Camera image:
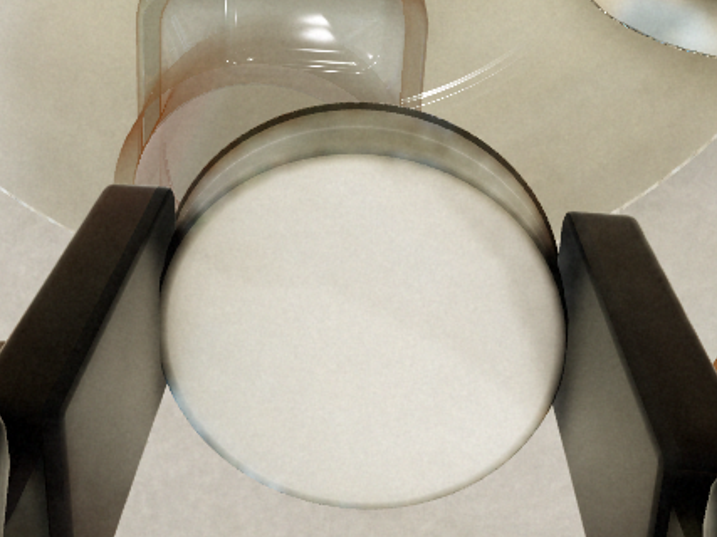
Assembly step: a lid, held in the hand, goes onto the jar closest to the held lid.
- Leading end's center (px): [358, 284]

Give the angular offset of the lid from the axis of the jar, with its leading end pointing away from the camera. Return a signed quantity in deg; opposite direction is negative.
1.4
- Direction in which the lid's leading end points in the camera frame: [0.09, -0.29, 0.95]
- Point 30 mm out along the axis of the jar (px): [226, 352]
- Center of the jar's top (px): [260, 205]
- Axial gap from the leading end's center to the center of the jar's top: 12.9 mm
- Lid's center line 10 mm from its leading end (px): [357, 335]

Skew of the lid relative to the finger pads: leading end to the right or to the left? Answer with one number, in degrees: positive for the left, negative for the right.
0.8

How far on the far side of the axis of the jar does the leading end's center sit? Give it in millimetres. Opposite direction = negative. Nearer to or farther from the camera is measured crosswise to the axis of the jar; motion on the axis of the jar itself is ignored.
1.3
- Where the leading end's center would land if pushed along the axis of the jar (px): [359, 227]
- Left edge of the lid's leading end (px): [165, 257]

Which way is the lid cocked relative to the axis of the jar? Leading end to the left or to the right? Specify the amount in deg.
0.3° right

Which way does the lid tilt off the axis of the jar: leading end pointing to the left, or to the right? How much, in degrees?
0.3° right
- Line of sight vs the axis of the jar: 28.1°
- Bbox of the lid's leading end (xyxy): [165, 99, 558, 448]
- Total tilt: 1.4°
